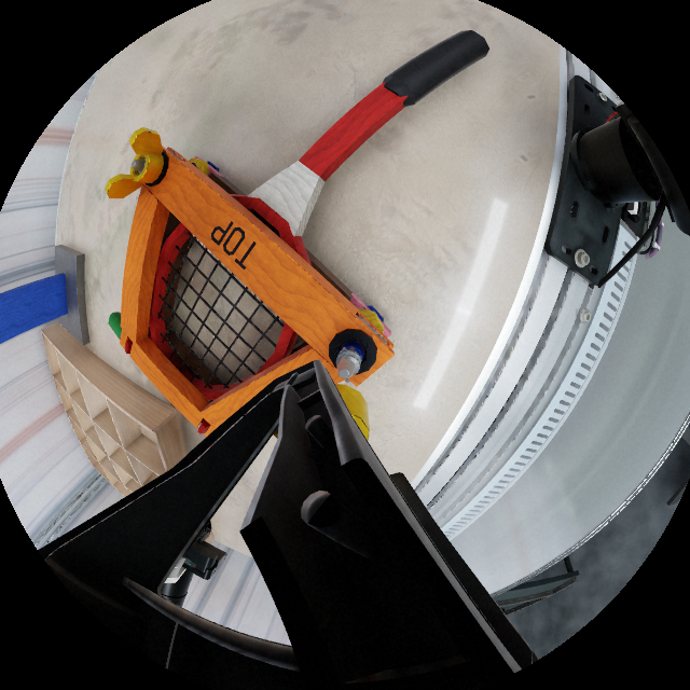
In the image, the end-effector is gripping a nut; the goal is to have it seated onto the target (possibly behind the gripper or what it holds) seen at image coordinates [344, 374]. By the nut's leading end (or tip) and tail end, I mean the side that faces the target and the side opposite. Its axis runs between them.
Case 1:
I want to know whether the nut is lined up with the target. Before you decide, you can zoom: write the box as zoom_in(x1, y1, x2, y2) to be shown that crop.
zoom_in(290, 350, 400, 460)
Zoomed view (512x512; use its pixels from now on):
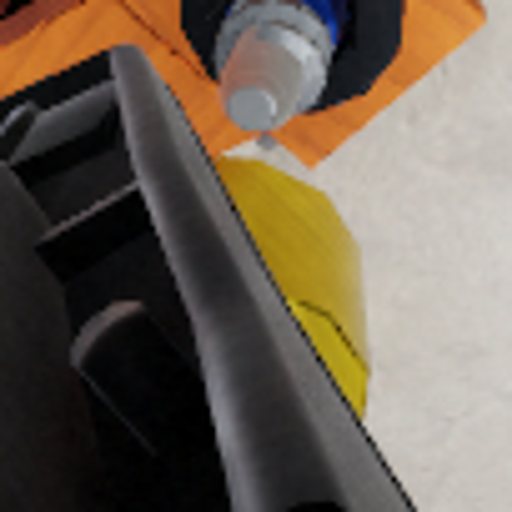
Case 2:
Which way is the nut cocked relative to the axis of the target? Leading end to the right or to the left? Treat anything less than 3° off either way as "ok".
left
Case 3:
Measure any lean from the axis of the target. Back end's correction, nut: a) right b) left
b
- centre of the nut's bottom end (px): [215, 269]
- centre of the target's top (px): [251, 110]
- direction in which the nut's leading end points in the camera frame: [0.02, -0.43, 0.90]
